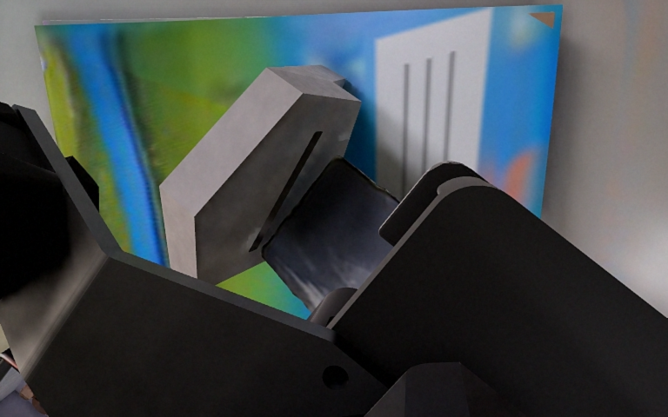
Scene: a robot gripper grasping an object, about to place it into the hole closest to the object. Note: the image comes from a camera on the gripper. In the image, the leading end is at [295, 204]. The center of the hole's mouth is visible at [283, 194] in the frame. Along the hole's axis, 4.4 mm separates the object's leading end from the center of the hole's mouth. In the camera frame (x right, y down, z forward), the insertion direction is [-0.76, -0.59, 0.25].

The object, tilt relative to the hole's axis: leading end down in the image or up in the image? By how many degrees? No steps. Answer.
Up, 3 degrees
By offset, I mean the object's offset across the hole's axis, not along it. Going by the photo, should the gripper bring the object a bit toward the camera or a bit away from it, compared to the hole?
A bit toward the camera, 4 mm.
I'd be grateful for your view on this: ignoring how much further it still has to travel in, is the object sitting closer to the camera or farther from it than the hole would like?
farther
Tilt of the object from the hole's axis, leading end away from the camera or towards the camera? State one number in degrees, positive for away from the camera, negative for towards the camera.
-3
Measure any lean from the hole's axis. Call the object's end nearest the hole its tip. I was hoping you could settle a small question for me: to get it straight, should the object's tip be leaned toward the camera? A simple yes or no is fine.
No
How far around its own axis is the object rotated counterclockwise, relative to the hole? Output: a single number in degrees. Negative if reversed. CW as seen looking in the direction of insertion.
-9
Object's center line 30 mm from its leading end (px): [352, 255]
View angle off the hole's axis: 69 degrees
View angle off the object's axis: 74 degrees
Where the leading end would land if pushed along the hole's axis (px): [286, 197]
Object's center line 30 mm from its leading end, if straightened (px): [355, 251]
